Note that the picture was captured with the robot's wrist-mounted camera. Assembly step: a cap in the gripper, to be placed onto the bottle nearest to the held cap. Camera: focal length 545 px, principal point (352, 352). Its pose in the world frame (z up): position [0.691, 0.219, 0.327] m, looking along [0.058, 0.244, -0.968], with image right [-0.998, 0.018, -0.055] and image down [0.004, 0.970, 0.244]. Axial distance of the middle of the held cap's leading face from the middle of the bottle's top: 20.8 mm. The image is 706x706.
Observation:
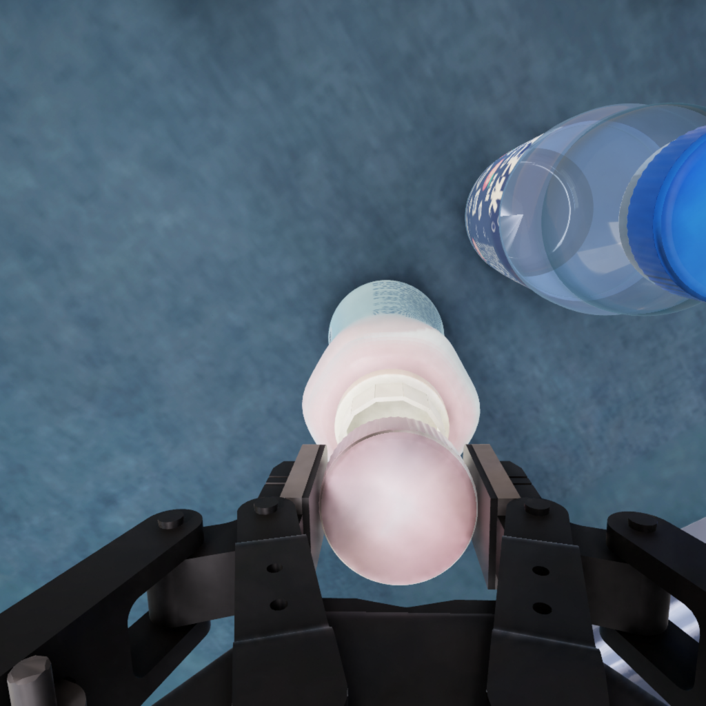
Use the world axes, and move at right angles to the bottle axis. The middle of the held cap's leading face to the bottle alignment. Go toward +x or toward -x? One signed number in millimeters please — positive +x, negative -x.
0.5
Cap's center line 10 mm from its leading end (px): (396, 499)

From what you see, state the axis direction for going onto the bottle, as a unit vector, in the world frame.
[0.00, 0.00, -1.00]

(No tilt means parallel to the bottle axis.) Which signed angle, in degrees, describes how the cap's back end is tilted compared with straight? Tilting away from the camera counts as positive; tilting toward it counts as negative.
-11°

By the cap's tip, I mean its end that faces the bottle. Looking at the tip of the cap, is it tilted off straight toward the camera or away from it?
Away
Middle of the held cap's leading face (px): (395, 487)

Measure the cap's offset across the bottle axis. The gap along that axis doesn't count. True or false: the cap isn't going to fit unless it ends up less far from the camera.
True

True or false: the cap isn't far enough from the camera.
False

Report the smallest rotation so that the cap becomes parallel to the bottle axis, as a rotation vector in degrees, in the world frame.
[-11, 1, 0]

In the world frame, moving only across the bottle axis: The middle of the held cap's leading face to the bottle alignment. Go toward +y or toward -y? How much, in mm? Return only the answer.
2.9 mm -y
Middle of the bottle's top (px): (392, 447)
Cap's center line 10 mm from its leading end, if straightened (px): (396, 506)
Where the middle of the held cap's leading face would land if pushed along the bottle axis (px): (394, 455)
